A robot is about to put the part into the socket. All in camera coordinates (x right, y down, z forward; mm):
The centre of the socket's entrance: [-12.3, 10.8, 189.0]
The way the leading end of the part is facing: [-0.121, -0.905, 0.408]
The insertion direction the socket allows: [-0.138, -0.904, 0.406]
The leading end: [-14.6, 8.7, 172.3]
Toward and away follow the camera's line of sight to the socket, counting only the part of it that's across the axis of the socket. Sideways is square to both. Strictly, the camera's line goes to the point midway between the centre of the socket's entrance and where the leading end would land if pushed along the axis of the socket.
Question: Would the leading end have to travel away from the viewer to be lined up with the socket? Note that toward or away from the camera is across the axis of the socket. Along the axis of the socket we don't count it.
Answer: Yes
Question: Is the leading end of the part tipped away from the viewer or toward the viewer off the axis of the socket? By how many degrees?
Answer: 0°
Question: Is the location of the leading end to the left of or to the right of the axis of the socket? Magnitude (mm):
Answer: 3.4 mm left
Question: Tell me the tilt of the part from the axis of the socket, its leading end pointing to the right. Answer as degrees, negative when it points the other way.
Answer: 1
